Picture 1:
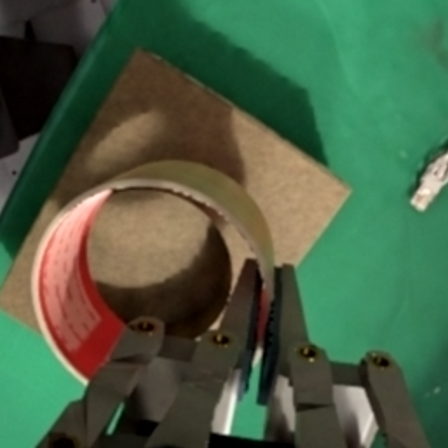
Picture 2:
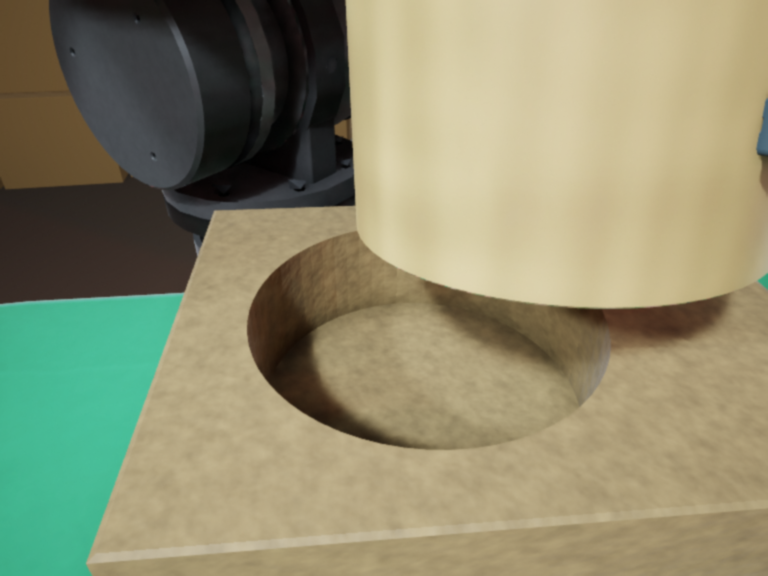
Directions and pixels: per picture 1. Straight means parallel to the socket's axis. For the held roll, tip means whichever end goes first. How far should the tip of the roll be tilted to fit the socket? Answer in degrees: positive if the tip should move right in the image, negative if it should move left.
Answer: -9°

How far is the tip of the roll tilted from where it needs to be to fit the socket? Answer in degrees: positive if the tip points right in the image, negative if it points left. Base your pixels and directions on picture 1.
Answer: +9°

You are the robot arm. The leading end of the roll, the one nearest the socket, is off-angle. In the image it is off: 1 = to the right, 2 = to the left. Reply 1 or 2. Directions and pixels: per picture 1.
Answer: 1

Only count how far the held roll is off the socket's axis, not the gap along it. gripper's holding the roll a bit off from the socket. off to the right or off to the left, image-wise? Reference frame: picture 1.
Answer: to the right

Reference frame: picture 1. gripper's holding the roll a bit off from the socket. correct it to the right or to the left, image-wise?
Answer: to the left

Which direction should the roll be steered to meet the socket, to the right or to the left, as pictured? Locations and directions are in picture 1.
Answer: It should be steered to the left.

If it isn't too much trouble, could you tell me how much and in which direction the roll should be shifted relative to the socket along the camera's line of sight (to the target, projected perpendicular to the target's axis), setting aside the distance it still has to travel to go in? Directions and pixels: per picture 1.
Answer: 21.5 mm away from the camera

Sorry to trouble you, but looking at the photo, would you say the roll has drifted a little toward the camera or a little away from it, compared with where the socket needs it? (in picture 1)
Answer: toward

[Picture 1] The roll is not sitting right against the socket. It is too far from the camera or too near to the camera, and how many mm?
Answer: Too near to the camera, by 21.5 mm.

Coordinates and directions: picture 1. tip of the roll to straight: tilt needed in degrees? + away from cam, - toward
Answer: -2°

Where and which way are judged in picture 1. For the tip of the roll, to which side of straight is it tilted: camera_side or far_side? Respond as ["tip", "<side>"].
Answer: ["tip", "far_side"]

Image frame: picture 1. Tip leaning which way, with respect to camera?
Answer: Away from the camera.
